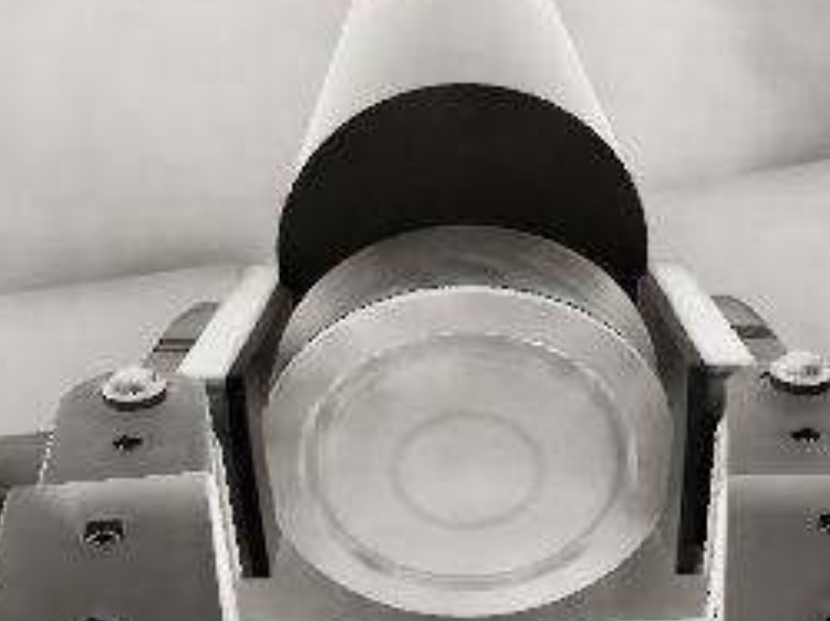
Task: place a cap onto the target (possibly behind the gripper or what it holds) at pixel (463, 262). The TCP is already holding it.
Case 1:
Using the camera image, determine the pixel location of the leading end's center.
[465, 396]
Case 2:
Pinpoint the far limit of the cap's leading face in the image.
[473, 537]
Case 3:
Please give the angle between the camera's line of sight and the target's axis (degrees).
27°
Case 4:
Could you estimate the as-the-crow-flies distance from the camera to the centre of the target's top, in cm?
11.3 cm
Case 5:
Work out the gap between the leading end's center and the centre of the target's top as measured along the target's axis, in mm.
8 mm
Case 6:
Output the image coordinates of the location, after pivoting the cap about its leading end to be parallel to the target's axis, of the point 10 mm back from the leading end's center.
[468, 454]
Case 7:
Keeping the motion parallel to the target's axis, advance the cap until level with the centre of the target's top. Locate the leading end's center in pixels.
[463, 354]
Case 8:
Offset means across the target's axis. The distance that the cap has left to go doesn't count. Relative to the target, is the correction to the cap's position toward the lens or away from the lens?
Toward the lens
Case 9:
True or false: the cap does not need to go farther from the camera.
True
